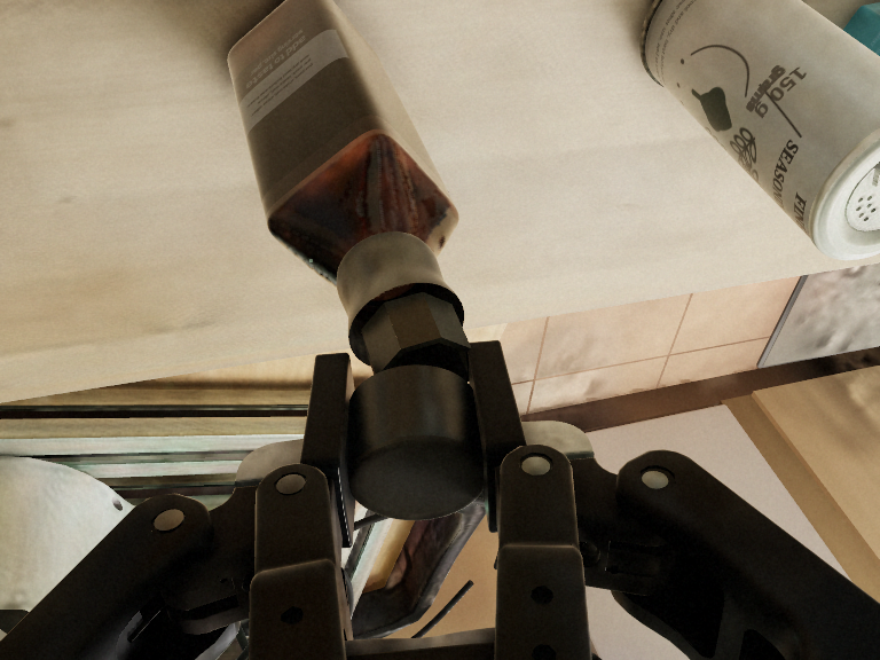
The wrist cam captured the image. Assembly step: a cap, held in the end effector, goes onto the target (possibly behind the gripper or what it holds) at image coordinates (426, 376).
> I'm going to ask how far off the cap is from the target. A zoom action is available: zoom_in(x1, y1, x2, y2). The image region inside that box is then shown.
zoom_in(270, 300, 520, 550)
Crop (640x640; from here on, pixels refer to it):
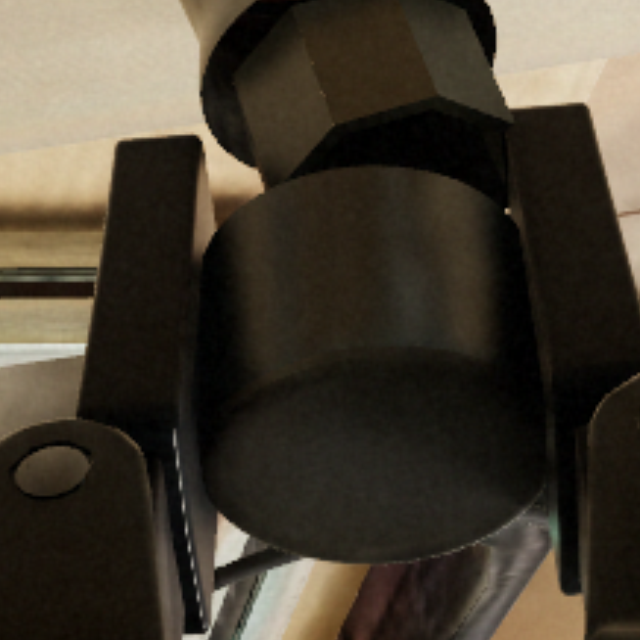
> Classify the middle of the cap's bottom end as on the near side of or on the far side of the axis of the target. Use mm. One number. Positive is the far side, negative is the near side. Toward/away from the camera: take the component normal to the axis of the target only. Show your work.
Leading end at (366, 279), target at (399, 194)
Gap along the axis ≈ 6.4 mm
Pushed straight on, it lands at (345, 220)
Its miss has a component of 5.9 px to the far side
Scale that way ≈ 7.76 px/mm
Offset = 5.9 / 7.76 = 0.8 mm
Final answer: 0.8
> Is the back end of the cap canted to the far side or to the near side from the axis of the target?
near side
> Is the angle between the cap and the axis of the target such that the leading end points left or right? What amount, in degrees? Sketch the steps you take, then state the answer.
Leading end at (366, 279)
10 mm back along its center line: (372, 379)
If it were straight, that would be at (400, 376)
The difference has a component of 27.3 px left
At about 13.06 px/mm, that's 27.3 / 13.06 = 2.1 mm
Its back end leans asin(2.1 / 10) = 12° that way, so its leading end points right
Final answer: 12° right
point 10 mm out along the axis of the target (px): (434, 286)
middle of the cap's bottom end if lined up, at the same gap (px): (421, 252)
